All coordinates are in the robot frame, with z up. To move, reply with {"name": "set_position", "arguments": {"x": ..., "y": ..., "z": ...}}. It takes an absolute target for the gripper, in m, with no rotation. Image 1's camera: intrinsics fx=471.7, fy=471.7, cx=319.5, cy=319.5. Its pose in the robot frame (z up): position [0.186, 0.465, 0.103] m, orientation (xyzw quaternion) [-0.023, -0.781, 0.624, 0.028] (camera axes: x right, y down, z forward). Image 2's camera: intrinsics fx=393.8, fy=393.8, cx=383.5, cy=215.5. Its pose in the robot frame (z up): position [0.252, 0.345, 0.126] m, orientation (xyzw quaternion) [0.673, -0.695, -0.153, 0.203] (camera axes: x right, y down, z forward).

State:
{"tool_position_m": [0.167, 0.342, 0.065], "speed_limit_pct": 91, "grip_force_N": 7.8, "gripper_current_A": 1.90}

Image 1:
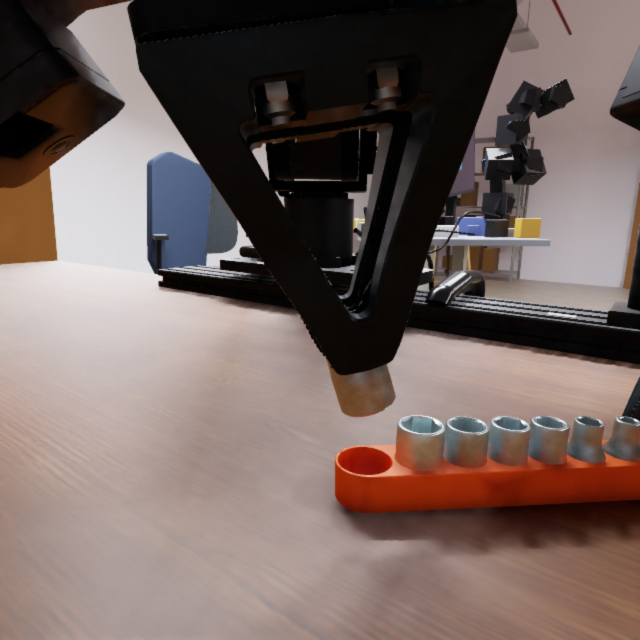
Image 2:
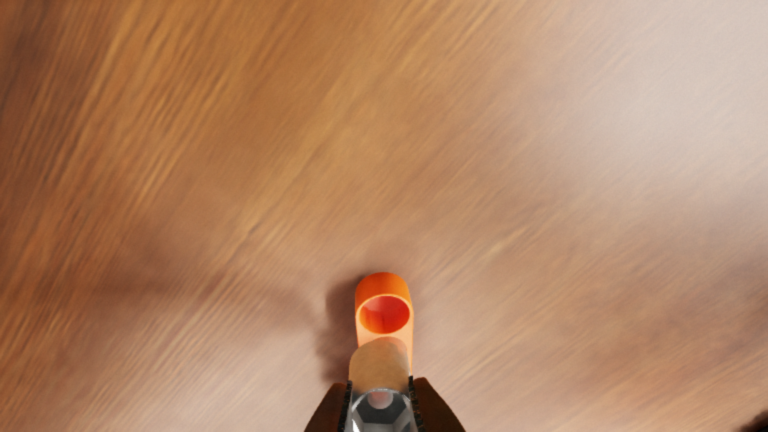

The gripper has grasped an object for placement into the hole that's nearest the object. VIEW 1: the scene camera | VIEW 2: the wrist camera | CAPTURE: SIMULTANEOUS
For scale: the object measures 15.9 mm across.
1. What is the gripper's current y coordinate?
0.342

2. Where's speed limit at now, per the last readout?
91%

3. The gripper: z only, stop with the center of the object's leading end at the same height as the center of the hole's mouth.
{"name": "set_position", "arguments": {"x": 0.167, "y": 0.342, "z": 0.046}}
